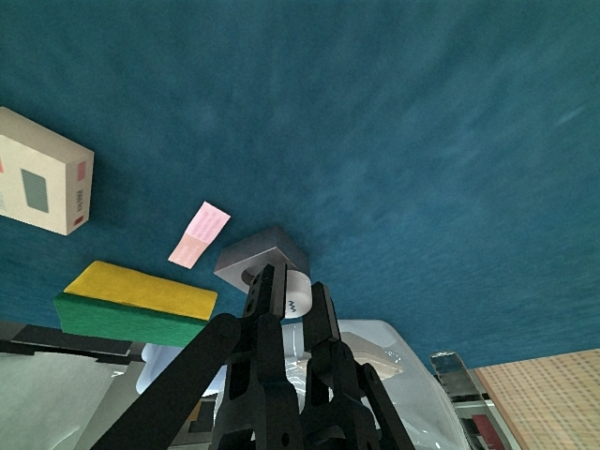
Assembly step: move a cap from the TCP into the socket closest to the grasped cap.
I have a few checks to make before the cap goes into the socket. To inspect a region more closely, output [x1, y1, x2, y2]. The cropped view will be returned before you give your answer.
[200, 200, 350, 350]
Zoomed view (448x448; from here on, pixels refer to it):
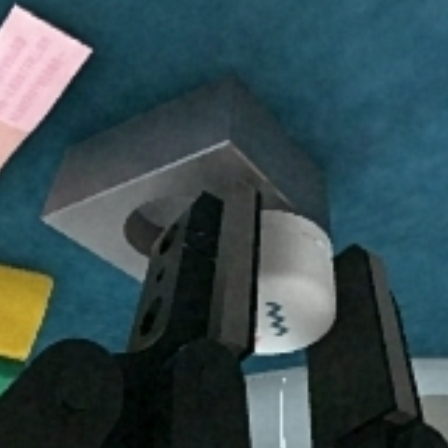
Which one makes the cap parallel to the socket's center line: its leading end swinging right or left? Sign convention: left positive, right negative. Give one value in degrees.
2
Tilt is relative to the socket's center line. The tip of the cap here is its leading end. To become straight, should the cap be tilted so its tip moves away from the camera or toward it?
It should be tilted so its tip moves toward the camera.
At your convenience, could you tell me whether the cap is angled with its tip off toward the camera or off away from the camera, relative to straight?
Away
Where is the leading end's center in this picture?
[267, 253]
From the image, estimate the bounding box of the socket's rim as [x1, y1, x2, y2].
[123, 195, 257, 268]
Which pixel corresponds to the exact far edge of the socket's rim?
[192, 268]
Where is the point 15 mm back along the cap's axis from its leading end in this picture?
[265, 313]
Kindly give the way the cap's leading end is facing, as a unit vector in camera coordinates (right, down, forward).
[-0.01, -0.56, 0.83]
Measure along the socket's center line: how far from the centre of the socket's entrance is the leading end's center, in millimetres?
6 mm
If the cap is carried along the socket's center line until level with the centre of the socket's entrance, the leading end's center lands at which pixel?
[268, 233]
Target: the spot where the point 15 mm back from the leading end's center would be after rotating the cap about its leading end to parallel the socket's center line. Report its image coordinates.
[267, 317]
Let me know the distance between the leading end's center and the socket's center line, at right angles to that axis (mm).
19 mm
